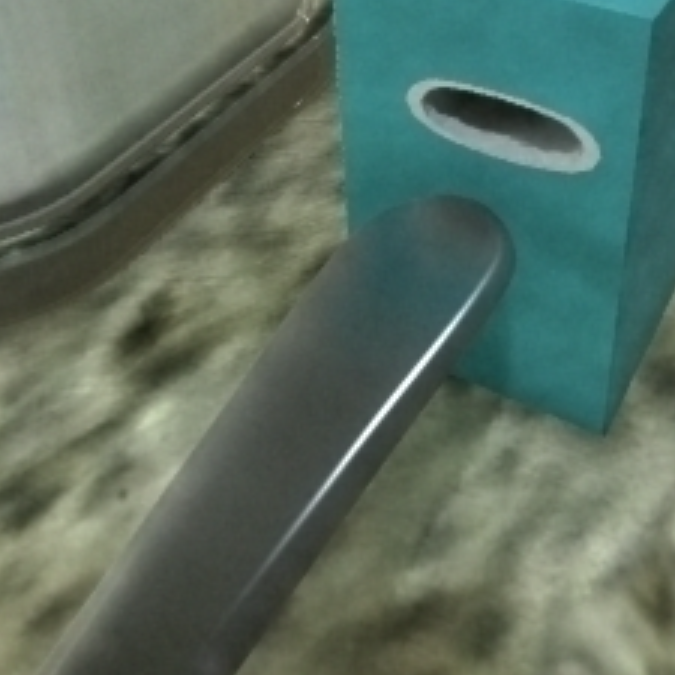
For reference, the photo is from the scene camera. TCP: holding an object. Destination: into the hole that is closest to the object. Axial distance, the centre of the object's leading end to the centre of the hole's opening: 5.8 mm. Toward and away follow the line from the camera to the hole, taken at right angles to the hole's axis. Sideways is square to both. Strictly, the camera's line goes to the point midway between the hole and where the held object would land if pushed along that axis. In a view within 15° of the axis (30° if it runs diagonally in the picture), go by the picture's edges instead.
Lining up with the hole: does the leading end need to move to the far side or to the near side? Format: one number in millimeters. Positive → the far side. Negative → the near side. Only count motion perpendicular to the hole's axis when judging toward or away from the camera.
-8.2
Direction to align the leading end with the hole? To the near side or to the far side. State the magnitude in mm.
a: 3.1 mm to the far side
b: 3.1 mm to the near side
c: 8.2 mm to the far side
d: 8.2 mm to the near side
d
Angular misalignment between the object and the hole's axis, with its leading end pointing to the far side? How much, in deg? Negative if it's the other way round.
10
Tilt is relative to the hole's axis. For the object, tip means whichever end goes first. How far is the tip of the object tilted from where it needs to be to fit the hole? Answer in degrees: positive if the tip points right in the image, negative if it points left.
-2°
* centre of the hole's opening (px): (499, 126)
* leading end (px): (467, 206)
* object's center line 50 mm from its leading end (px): (248, 511)
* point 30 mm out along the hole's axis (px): (368, 280)
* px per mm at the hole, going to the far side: 6.2
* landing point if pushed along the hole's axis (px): (488, 180)
